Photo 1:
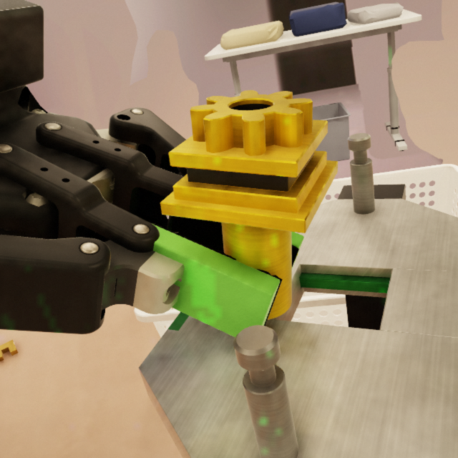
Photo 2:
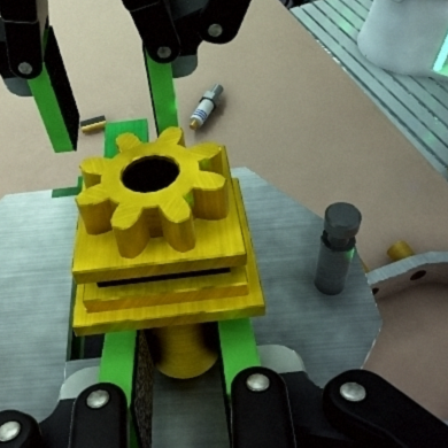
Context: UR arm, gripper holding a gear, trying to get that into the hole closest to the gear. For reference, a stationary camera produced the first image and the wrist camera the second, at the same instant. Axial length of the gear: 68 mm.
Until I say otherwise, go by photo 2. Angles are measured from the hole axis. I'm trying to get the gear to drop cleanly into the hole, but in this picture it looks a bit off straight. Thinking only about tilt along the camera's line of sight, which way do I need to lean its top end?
Toward the camera

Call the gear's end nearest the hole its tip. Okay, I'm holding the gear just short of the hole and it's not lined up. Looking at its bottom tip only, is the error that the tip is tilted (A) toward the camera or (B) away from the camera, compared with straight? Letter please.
A

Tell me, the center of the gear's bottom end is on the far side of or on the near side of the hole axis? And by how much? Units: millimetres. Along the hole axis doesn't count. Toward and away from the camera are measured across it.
Near side, 25.1 mm

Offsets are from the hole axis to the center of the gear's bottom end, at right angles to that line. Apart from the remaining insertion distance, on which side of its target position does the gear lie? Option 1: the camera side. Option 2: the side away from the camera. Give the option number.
1

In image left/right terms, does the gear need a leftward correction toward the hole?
Yes

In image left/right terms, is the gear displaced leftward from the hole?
No
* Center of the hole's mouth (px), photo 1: (334, 292)
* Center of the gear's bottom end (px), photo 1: (259, 300)
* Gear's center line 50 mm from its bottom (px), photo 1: (253, 164)
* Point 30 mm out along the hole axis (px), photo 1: (326, 220)
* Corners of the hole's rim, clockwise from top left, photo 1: (300, 264), (392, 268), (379, 329), (273, 318)
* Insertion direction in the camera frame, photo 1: [0.19, 0.88, 0.43]
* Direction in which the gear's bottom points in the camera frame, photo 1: [0.07, 0.88, 0.48]
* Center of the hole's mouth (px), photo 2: (123, 303)
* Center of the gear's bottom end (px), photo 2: (184, 344)
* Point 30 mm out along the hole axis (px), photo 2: (105, 254)
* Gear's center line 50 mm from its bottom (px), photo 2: (161, 229)
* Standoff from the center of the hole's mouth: 9.4 mm
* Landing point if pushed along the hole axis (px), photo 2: (187, 357)
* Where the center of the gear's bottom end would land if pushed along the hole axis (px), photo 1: (264, 322)
